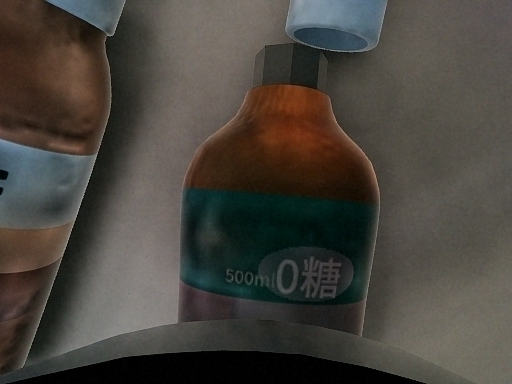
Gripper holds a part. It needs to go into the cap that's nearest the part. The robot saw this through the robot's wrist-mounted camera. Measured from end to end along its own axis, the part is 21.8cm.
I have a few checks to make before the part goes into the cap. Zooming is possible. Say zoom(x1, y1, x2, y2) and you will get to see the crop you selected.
zoom(170, 0, 470, 300)
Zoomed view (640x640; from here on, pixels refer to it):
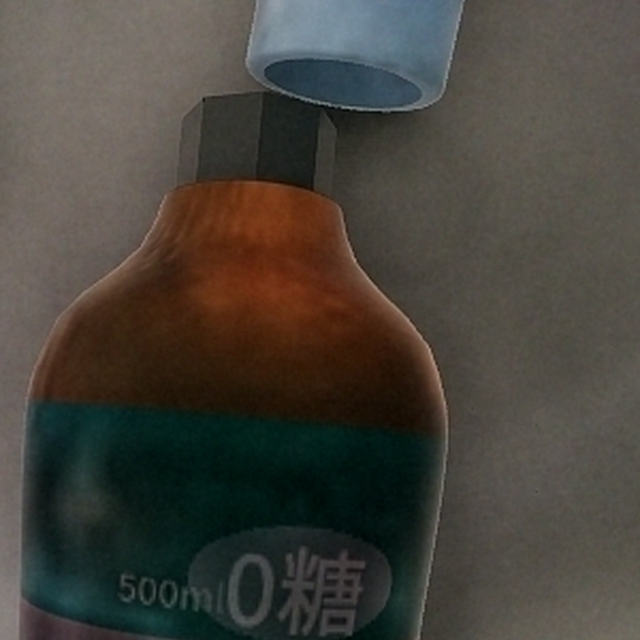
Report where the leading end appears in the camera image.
[259, 123]
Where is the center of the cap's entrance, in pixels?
[341, 85]
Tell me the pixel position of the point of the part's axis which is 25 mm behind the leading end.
[245, 280]
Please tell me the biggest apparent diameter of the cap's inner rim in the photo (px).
160
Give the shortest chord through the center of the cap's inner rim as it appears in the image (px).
44
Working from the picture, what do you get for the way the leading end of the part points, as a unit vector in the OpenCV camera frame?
[0.09, -1.00, 0.04]
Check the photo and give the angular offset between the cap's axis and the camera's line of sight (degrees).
75
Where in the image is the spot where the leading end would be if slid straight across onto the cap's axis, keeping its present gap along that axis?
[332, 128]
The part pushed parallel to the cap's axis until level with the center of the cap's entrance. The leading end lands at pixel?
[267, 82]
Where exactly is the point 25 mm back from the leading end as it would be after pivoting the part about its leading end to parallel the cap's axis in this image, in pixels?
[228, 280]
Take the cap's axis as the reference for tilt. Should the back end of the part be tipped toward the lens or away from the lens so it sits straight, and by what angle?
Away from the lens, 10°
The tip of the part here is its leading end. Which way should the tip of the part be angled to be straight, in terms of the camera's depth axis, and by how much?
Toward the camera, 10°
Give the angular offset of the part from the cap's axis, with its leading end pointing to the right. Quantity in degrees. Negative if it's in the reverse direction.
-6
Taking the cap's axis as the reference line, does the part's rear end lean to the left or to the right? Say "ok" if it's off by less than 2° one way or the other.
Right
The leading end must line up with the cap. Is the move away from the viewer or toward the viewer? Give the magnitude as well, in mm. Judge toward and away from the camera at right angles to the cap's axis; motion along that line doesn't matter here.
5.6 mm toward
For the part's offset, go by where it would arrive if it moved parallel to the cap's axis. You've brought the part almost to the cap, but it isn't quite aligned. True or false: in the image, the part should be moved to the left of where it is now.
False
